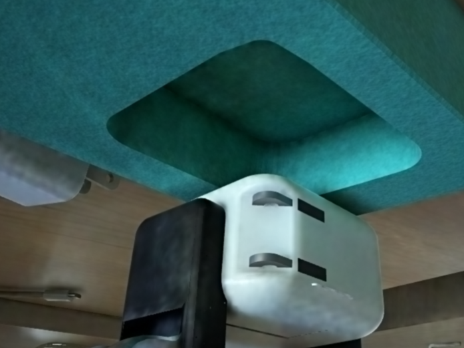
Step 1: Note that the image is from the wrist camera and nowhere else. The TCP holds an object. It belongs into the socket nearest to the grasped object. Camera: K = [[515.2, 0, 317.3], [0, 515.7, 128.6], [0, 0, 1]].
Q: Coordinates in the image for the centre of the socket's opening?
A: (266, 145)
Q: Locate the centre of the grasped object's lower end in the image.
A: (264, 217)
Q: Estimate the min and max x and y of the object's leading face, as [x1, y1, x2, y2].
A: [147, 161, 374, 255]
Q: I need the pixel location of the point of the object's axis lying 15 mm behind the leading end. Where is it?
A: (262, 276)
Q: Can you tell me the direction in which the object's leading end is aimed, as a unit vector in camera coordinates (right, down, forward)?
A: [-0.02, -0.84, 0.55]
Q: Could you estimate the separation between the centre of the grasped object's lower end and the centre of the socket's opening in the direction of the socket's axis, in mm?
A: 2.5
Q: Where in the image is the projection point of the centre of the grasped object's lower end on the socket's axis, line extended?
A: (265, 156)
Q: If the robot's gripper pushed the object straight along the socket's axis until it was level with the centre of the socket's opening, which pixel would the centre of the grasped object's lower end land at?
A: (265, 207)
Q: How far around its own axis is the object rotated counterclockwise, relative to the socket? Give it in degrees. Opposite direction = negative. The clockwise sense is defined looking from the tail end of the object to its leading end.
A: -3
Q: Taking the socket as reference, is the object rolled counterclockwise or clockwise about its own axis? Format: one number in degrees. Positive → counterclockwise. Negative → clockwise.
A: -3
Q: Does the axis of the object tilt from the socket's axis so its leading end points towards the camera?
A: No
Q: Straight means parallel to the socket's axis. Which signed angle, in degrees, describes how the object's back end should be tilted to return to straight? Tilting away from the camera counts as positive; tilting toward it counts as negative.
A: +4°
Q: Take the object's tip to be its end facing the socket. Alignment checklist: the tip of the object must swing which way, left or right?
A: right
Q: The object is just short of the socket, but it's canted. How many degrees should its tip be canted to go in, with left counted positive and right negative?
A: -4°
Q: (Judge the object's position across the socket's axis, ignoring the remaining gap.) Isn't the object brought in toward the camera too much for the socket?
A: No
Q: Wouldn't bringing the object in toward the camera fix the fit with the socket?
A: Yes
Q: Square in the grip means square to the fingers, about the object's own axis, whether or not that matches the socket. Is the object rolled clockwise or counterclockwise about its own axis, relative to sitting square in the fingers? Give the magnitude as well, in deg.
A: 3° counterclockwise
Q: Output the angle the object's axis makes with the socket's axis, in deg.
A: 5
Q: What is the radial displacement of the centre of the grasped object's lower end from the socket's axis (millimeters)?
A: 33.9
